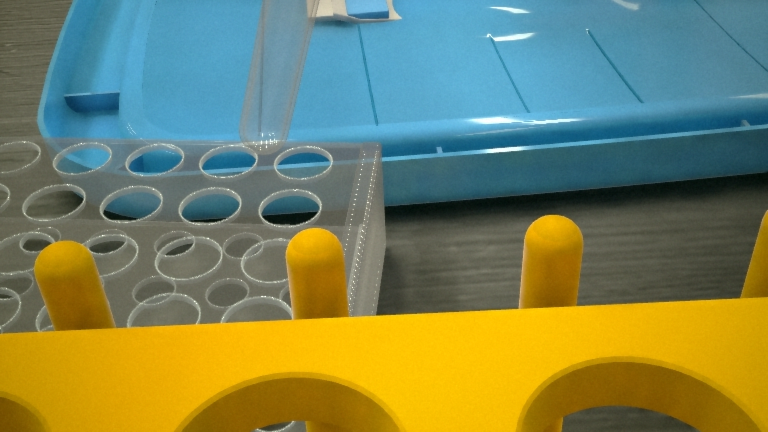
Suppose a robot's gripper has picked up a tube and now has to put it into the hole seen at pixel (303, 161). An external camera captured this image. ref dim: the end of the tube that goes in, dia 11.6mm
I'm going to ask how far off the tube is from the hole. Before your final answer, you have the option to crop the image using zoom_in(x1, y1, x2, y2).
zoom_in(170, 20, 420, 270)
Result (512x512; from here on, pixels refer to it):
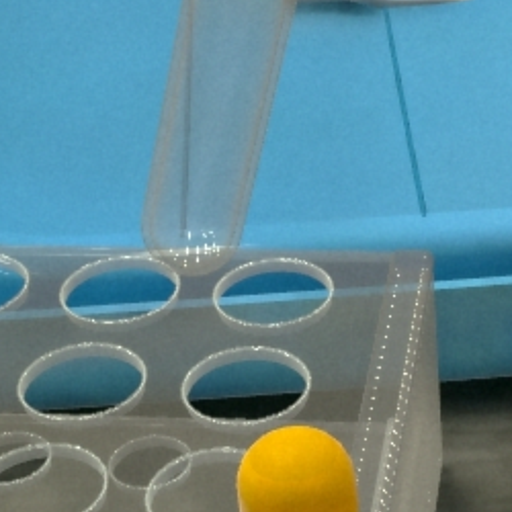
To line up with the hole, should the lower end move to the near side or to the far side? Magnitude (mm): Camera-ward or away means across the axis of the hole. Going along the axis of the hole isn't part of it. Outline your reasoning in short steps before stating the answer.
Lower end at (183, 266), hole at (273, 290)
Gap along the axis ≈ 5.9 mm
Pushed straight in, it lands at (189, 308)
Its miss has a component of 7.0 px to the near side
Scale that way ≈ 4.63 px/mm
Offset = 7.0 / 4.63 = 1.5 mm
Answer: far side, 1.5 mm
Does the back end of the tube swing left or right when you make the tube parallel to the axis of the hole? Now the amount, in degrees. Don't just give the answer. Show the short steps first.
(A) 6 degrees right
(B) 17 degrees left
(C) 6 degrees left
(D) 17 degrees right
Lower end at (183, 266)
30 mm back along its center line: (231, 40)
If it were straight, that would be at (148, 31)
The difference has a component of 80.8 px right
At about 9.37 px/mm, that's 80.8 / 9.37 = 8.6 mm
Its back end leans asin(8.6 / 30) = 17° that way, so its lower end points left
Answer: B
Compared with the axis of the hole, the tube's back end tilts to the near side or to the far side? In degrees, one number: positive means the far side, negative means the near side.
-3
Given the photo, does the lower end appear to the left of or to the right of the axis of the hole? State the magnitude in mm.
left, 10.2 mm
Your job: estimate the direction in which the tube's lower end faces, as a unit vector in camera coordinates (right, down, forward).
[-0.25, 0.77, 0.59]
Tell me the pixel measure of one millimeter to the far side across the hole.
4.6
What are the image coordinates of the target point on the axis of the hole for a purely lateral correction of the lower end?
(268, 249)
